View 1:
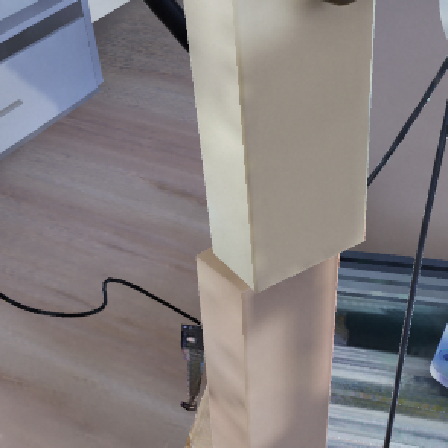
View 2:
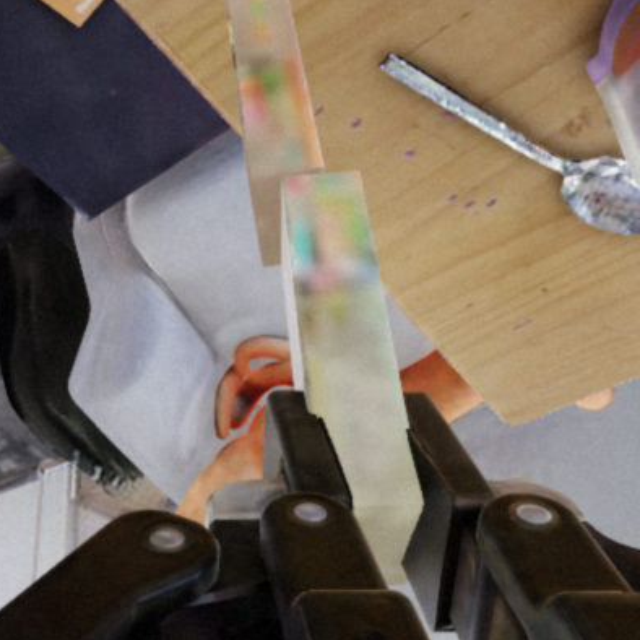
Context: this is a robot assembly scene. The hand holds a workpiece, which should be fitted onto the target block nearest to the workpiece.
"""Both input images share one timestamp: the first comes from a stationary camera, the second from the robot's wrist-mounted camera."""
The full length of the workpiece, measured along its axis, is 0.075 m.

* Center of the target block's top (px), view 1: [268, 245]
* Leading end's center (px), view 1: [288, 247]
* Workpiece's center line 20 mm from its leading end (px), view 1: [286, 156]
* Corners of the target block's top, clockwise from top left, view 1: [193, 254], [290, 203], [342, 236], [243, 293]
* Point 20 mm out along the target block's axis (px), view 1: [266, 156]
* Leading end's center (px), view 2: [318, 220]
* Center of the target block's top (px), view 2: [291, 220]
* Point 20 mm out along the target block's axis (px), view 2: [302, 288]
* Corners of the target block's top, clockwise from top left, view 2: [246, 179], [324, 165], [333, 258], [262, 269]
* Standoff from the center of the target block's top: 2.1 mm
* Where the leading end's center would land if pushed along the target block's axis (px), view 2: [317, 213]
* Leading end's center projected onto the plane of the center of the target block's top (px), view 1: [288, 256]
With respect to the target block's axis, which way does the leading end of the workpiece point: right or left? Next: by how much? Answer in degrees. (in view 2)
1° right
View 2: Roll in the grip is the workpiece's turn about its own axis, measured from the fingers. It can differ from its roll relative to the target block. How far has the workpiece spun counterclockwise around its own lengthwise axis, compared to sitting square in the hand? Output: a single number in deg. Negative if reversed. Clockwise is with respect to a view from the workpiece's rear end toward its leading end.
7
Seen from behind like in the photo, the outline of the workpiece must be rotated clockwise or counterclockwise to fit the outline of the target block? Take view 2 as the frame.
counterclockwise
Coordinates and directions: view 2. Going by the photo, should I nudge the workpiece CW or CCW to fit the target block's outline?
Nudge it 6° CCW.
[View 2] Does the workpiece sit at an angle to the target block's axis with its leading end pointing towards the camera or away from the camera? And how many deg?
0°
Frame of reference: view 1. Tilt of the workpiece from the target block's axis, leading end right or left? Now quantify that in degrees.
1° right
